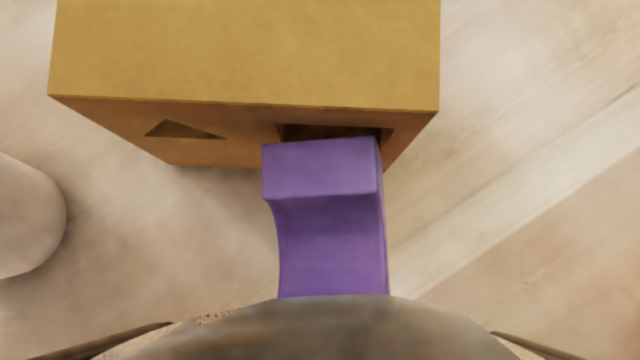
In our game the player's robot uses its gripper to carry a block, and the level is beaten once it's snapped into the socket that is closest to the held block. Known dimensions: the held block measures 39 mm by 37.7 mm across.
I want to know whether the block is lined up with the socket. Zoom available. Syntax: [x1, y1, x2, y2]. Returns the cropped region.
[140, 0, 450, 310]
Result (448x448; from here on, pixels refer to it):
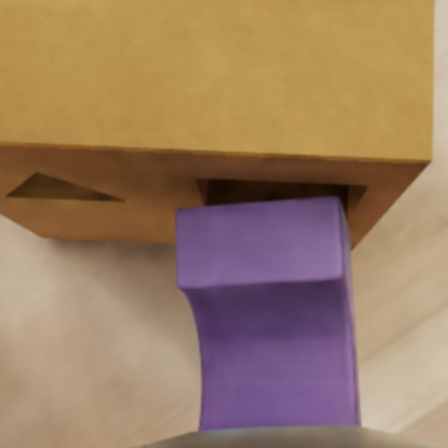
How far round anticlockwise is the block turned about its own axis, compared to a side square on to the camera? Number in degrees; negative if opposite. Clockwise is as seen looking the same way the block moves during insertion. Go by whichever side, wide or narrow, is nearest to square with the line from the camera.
+9
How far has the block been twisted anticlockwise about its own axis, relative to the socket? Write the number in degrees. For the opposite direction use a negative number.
+10
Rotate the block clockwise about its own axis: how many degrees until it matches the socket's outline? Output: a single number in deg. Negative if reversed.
+10
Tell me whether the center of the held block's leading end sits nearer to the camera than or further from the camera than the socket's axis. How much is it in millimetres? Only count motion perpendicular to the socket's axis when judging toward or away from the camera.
Nearer, 2.5 mm
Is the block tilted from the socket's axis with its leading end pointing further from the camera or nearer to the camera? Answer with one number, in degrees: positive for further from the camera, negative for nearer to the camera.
+1
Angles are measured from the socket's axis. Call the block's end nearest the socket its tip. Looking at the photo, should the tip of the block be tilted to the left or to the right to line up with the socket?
To the right.
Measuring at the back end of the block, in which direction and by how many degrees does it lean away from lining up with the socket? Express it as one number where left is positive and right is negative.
-5°
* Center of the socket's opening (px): [279, 200]
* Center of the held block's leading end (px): [269, 218]
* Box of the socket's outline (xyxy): [194, 177, 369, 219]
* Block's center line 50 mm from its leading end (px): [278, 424]
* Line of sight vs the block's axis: 78 deg
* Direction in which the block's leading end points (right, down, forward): [-0.04, -0.99, 0.16]
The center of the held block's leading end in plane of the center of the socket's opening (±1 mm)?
No
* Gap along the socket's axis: 5.0 mm
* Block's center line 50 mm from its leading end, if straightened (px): [260, 424]
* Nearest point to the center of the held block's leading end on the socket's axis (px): [278, 220]
